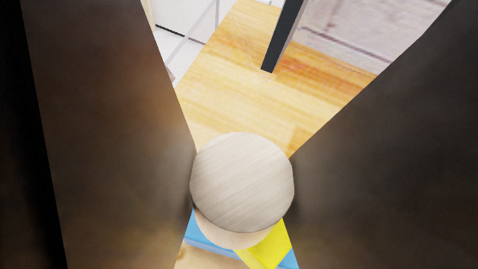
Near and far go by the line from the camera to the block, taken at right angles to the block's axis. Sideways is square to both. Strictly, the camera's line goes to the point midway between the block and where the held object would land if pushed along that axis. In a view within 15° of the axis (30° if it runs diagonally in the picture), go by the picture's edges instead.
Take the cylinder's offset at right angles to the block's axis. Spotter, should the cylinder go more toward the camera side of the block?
No

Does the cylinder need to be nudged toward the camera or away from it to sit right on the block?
Away from it

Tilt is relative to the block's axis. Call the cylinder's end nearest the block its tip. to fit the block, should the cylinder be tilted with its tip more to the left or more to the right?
left

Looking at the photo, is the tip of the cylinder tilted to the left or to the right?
To the right.

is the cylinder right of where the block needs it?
no

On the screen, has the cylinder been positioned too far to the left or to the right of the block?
It has been positioned too far to the left.
